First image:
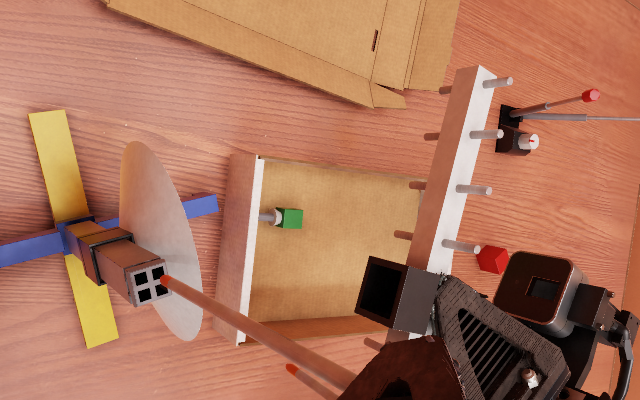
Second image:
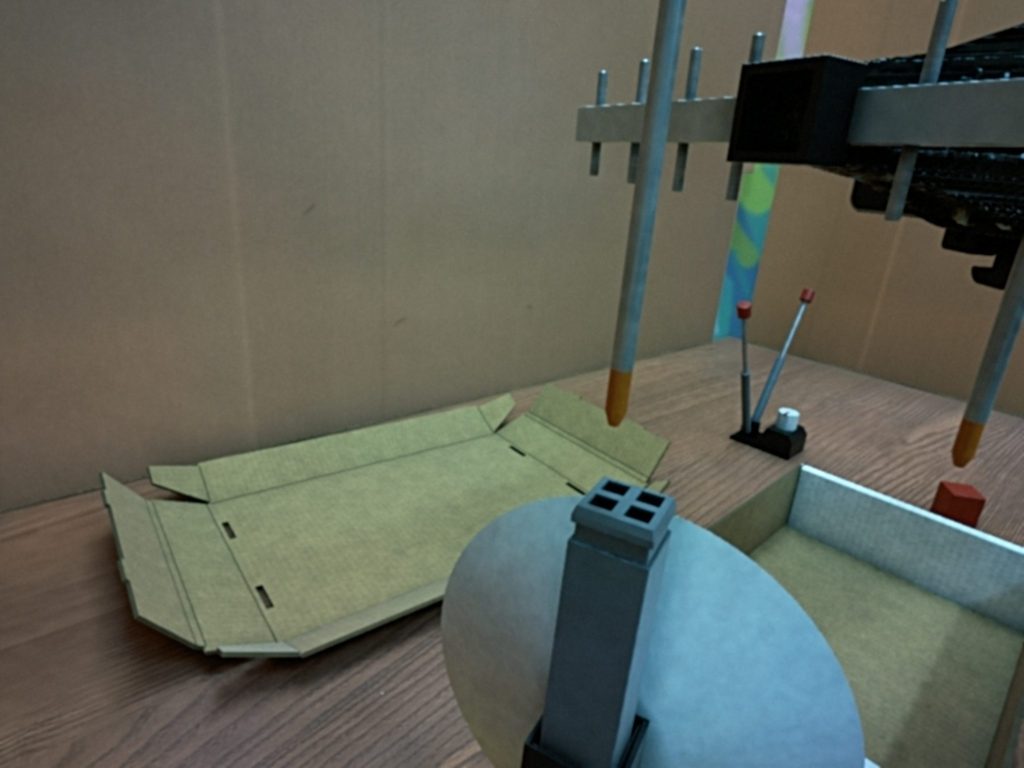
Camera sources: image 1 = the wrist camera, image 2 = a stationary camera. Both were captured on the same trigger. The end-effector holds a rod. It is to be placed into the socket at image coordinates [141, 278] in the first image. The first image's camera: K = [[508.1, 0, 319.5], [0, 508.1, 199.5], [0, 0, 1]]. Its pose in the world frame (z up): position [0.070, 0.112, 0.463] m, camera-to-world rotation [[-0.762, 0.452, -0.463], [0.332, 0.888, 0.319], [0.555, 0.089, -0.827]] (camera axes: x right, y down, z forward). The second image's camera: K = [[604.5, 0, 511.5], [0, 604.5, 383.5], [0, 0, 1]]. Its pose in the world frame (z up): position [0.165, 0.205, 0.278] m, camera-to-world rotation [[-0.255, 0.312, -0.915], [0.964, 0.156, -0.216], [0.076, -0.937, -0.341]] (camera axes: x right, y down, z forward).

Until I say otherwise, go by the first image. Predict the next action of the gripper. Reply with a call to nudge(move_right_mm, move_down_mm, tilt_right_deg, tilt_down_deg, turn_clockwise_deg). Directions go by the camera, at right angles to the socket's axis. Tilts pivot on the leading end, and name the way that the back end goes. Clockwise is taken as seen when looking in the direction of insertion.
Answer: nudge(-5.8, 3.1, -2, 1, 0)
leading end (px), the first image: (162, 278)
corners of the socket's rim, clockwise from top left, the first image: (133, 274), (145, 271), (148, 282), (136, 286)
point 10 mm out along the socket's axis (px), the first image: (146, 283)
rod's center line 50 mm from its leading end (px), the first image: (204, 301)
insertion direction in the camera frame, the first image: [-0.56, -0.09, 0.83]
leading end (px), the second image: (613, 425)
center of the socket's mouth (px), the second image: (603, 502)
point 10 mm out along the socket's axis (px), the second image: (608, 464)
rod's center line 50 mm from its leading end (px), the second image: (644, 205)
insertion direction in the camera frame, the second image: [-0.08, 0.94, 0.34]
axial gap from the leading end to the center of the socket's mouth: 17.0 mm
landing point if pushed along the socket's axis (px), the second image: (604, 489)
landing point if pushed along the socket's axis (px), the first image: (152, 271)
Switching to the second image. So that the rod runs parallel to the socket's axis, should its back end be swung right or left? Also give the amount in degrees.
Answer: right, 0.3 deg
